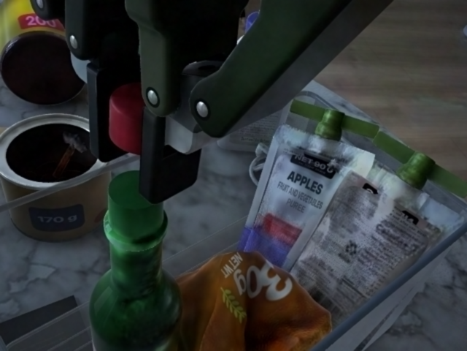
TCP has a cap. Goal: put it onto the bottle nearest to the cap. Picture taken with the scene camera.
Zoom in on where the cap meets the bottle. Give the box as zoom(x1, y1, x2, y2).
zoom(80, 100, 240, 260)
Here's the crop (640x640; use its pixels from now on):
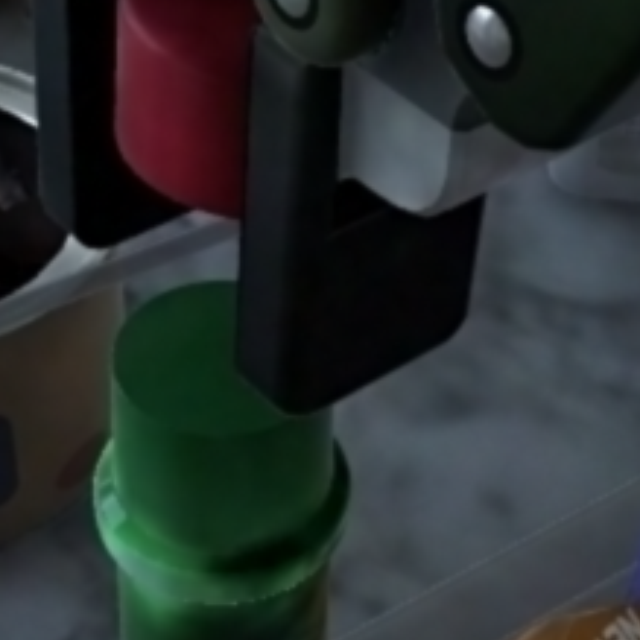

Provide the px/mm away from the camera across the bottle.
7.5

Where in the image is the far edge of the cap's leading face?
(259, 59)

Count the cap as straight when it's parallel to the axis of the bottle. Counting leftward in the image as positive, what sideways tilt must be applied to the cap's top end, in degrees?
3°

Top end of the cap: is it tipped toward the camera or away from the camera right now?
away

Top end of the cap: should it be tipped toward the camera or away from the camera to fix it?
toward

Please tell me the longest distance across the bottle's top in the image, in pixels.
226

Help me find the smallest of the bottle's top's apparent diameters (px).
157

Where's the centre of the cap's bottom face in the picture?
(259, 137)

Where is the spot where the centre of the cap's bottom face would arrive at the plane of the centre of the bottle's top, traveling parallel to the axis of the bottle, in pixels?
(255, 358)

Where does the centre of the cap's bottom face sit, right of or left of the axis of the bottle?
Right

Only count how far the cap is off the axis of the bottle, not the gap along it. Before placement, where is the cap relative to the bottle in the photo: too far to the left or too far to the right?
It's too far to the right.

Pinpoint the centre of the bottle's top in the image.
(224, 354)

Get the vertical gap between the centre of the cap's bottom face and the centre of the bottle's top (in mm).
27.4

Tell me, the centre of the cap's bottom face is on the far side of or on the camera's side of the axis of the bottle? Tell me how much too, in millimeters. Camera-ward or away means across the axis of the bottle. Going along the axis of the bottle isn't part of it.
0.6 mm to the camera's side

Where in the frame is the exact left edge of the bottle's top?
(109, 353)

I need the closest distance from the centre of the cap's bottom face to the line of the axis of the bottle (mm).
3.0
